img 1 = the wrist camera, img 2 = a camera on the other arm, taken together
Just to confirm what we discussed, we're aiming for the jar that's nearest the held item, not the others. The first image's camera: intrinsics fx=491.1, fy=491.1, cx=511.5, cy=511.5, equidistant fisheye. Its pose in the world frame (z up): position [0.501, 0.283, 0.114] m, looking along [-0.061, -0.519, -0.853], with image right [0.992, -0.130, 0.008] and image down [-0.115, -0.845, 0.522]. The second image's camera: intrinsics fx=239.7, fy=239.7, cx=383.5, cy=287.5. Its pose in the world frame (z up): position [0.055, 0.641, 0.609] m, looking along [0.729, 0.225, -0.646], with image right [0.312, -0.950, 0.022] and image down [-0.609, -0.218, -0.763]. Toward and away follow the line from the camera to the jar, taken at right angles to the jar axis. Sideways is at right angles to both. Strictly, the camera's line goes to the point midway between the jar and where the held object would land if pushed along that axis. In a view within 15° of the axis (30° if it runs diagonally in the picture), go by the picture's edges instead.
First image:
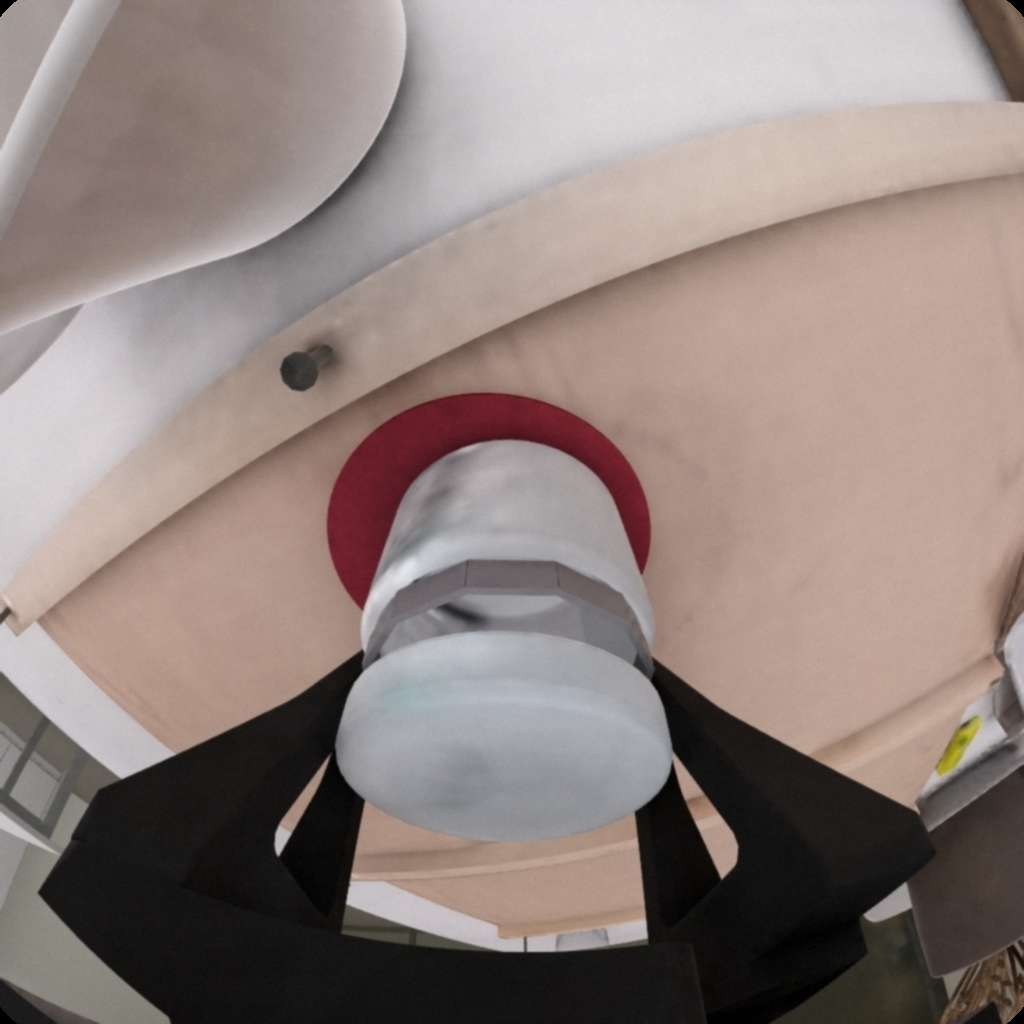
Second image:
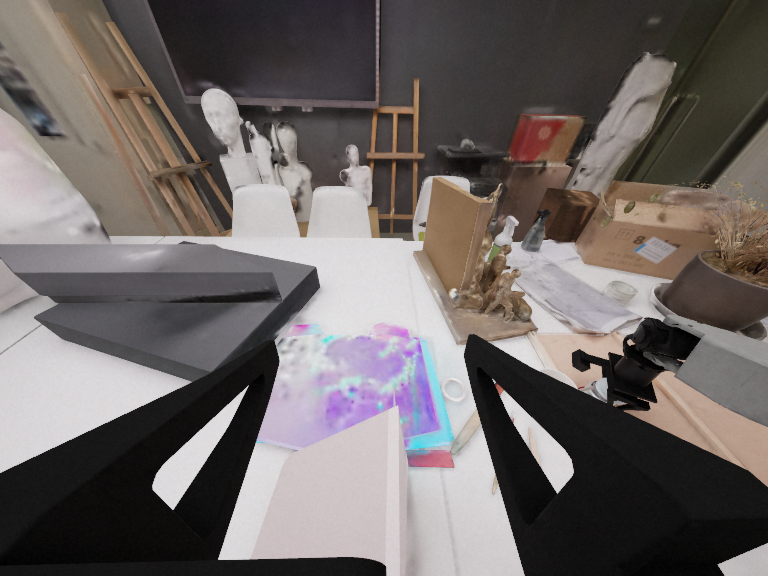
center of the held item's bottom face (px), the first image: [504, 739]
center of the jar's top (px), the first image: [508, 695]
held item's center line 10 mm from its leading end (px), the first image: [503, 785]
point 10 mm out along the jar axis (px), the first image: [508, 740]
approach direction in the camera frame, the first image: [-0.01, -0.52, 0.85]
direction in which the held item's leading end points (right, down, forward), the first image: [0.01, -0.52, 0.85]
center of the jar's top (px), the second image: [605, 390]
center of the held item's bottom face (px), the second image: [610, 391]
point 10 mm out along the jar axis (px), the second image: [607, 388]
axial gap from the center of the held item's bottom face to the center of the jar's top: 4.9 mm
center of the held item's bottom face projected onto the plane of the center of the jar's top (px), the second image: [609, 392]
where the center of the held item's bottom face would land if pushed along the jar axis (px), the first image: [504, 719]
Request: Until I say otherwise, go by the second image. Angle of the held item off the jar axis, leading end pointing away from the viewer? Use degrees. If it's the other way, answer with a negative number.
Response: 1
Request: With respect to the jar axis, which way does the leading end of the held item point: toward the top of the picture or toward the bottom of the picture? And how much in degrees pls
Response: up, 1°
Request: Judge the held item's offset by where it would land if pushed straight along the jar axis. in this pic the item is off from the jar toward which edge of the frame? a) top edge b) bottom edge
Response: b
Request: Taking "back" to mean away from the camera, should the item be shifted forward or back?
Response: forward
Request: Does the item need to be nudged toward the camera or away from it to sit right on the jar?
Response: Toward it
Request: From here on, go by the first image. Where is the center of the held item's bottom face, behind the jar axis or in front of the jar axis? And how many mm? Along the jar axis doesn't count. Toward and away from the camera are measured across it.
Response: behind, 8.1 mm
